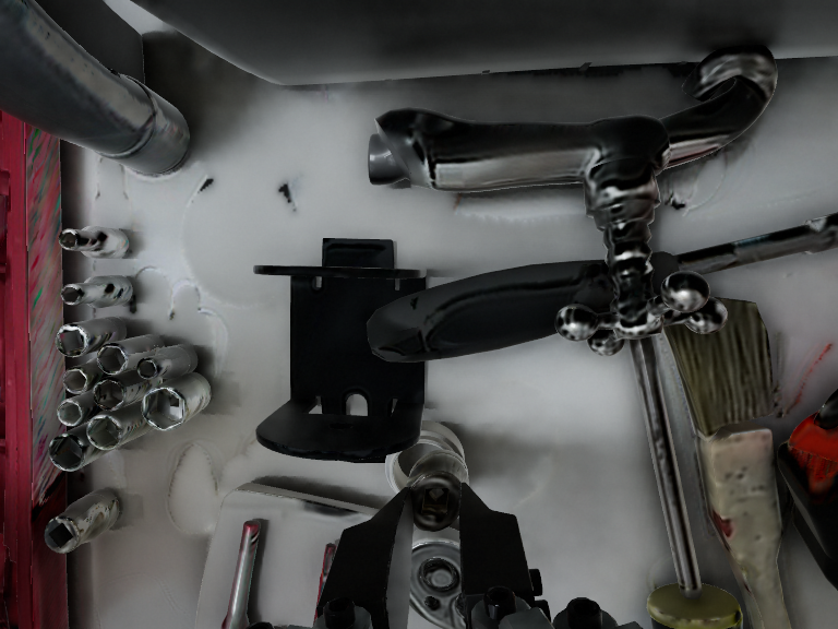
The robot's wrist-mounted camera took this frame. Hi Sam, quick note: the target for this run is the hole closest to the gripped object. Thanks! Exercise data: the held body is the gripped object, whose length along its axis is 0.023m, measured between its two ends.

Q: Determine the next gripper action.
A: Move the gripped object 4.5 mm left and 2.2 mm to the far side. Then slide it straight in.
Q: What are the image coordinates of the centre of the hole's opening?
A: [425, 473]
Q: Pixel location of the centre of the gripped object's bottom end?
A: [438, 479]
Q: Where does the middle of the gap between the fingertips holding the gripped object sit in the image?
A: [436, 491]
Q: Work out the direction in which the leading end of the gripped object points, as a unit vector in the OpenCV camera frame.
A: [0.06, -0.05, 1.00]
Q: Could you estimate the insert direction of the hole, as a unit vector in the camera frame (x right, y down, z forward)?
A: [0.05, -0.08, 1.00]
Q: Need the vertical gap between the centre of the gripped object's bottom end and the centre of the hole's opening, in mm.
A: 10.6 mm
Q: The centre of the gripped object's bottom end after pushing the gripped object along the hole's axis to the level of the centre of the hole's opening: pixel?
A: [439, 467]
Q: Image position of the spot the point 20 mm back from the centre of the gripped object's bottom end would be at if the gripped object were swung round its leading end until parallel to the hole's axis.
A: [437, 505]
